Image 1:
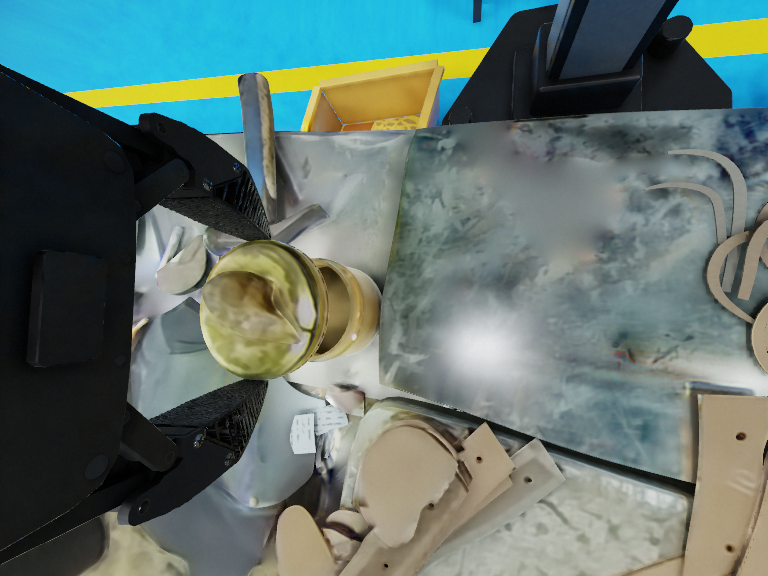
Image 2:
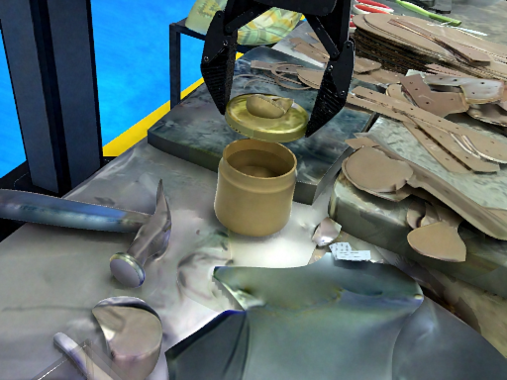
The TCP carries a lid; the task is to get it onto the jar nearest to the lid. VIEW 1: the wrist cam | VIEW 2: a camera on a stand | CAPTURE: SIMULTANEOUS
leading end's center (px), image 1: [267, 308]
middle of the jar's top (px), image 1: [304, 308]
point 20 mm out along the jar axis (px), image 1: [289, 308]
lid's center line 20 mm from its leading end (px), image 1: [244, 308]
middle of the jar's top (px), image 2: [260, 156]
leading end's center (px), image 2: [266, 120]
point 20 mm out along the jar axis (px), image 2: [262, 140]
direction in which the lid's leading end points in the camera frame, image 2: [-0.14, 0.80, 0.59]
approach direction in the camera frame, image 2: [-0.12, 0.79, 0.60]
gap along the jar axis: 44.0 mm
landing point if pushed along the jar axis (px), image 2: [260, 157]
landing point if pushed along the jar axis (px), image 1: [304, 309]
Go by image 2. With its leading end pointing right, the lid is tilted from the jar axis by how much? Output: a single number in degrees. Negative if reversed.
-0.9
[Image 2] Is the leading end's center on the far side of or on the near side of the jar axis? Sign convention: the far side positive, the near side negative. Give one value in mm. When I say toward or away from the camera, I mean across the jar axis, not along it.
-0.2
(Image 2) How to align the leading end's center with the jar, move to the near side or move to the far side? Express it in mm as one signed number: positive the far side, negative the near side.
0.2
